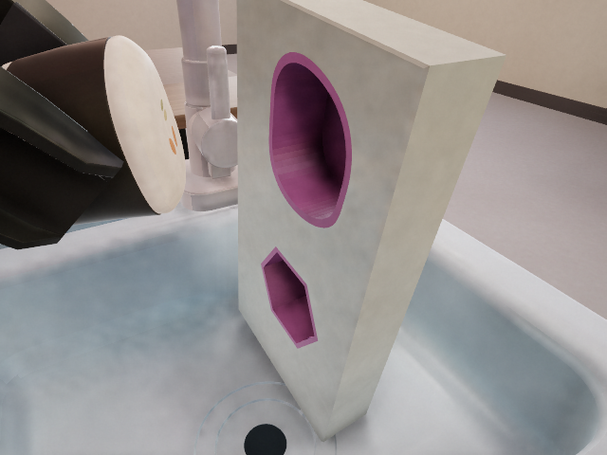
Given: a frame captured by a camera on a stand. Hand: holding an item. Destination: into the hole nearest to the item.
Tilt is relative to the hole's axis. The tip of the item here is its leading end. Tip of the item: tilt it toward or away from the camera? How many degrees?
Away, 24°

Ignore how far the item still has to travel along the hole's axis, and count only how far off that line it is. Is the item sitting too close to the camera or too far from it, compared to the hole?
Too close

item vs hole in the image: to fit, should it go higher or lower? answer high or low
low

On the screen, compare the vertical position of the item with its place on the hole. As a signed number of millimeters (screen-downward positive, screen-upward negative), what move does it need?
+11.2 mm
